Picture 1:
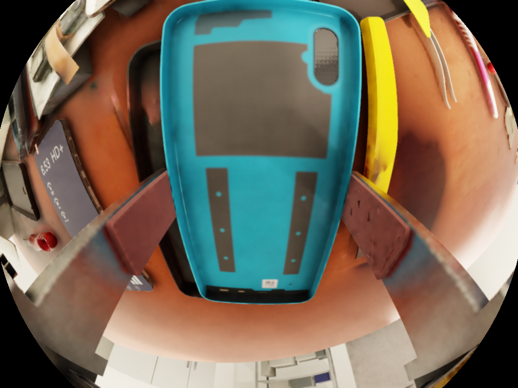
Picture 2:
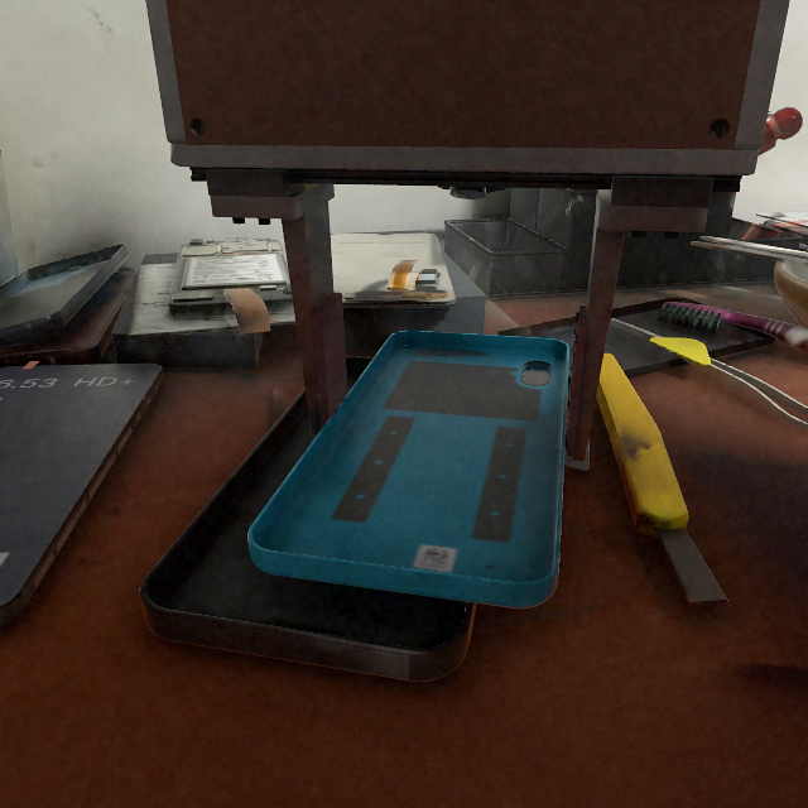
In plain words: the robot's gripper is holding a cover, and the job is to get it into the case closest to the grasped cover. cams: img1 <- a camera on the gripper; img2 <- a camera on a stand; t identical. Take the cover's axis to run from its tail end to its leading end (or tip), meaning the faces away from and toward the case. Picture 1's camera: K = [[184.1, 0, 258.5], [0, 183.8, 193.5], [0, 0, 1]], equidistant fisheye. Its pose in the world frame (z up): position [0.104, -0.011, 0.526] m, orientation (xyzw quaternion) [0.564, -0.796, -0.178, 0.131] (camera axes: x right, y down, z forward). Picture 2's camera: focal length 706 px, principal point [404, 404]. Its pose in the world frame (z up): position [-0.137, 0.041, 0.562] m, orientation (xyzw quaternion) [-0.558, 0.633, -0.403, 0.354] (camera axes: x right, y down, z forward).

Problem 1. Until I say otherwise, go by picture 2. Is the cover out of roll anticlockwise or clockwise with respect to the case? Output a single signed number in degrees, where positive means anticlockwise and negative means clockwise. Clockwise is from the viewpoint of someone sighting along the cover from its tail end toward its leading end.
-0.8

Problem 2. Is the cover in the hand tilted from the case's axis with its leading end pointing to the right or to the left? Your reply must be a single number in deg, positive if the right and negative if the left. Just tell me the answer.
1.1

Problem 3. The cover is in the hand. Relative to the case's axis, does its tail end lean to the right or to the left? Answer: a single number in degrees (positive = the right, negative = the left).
-1.1

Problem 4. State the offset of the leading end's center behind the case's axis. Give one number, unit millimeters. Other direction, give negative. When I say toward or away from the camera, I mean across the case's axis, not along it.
7

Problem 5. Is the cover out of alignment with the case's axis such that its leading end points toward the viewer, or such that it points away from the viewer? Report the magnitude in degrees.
0.1 deg toward

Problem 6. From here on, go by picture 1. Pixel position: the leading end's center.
[258, 189]

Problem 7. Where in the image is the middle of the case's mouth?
[213, 208]

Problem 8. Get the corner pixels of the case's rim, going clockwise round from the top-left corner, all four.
[129, 52], [299, 30], [280, 299], [182, 295]

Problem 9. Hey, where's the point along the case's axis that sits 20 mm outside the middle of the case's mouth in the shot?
[203, 232]

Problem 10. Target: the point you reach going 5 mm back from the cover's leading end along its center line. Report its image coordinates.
[258, 194]

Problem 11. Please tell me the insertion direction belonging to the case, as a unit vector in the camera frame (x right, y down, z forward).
[-0.01, -0.43, 0.90]

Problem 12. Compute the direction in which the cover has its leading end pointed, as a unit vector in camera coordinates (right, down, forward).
[0.01, -0.43, 0.90]

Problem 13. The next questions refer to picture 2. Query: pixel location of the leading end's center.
[447, 437]

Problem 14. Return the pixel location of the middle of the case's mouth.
[375, 453]

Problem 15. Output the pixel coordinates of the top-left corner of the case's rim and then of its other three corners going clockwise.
[335, 355], [513, 369], [457, 654], [128, 602]

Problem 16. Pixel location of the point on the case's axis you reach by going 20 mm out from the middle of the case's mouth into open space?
[374, 398]

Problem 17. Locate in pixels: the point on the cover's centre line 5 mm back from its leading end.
[448, 424]

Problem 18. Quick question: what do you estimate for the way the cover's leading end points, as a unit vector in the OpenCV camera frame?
[0.02, 0.91, 0.42]

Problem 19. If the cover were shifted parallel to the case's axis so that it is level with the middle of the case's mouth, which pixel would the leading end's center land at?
[447, 444]

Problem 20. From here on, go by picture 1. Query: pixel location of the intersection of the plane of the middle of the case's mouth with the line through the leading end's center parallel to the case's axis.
[258, 187]

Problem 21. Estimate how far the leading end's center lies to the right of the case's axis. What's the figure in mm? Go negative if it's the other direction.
19

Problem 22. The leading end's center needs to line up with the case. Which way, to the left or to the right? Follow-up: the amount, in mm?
19 mm left
